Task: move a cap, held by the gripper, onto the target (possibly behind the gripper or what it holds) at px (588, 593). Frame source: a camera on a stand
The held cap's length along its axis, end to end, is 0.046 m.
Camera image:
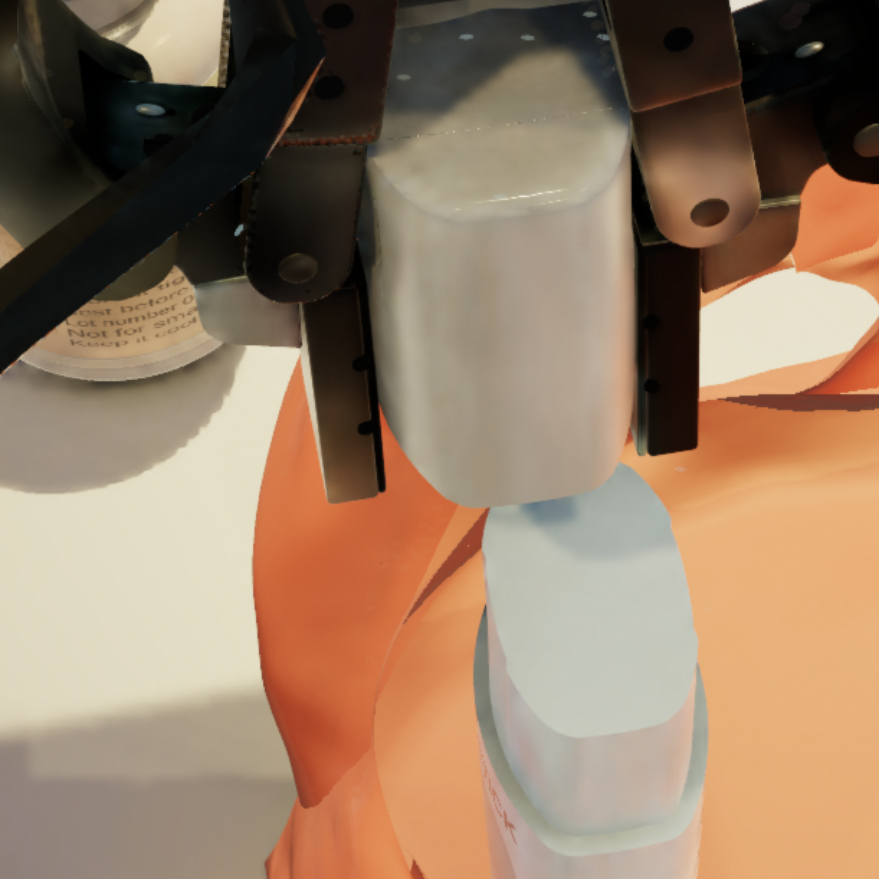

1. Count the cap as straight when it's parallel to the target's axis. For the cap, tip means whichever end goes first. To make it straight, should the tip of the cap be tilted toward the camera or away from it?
The tip should be tilted 9° away from the camera.
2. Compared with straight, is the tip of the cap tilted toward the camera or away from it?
The tip is tilted 9° toward the camera.
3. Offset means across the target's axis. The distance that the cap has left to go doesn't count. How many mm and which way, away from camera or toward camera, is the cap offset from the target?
12.4 mm away from the camera.
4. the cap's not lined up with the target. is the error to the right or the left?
to the left
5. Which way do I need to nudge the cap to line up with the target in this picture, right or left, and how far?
Right, 9.5 mm
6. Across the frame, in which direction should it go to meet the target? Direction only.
right
